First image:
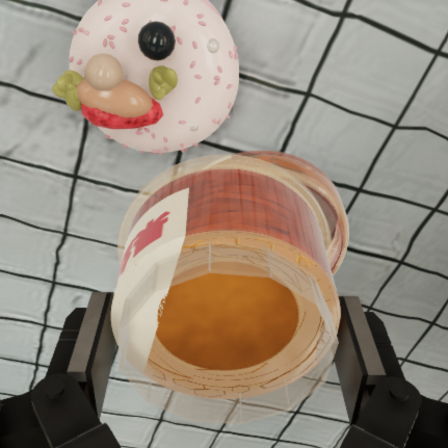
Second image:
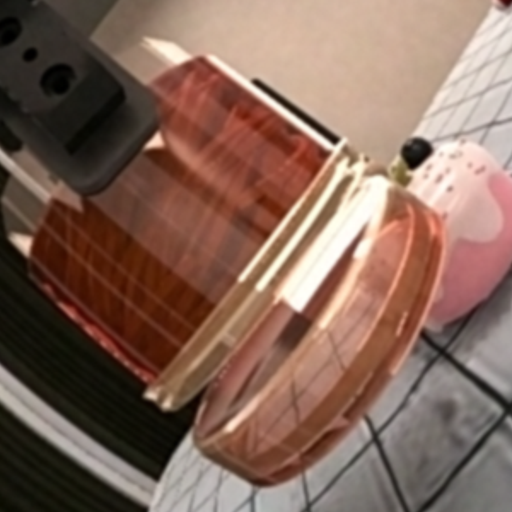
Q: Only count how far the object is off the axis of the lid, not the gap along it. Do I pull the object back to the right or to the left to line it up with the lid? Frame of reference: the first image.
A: right
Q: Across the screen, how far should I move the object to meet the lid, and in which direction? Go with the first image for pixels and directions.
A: 14.8 mm to the right
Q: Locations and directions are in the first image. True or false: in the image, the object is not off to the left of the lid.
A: False
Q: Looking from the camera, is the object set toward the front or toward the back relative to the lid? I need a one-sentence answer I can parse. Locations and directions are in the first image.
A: It is set toward the front.
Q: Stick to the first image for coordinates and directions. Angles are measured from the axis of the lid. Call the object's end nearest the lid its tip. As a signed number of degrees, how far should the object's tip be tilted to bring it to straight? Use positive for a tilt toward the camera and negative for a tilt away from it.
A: +3°
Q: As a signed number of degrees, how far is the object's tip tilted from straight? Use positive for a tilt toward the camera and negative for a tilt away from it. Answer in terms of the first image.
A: -3°
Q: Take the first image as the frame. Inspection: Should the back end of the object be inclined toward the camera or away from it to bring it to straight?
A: The back end should be inclined 3° away from the camera.
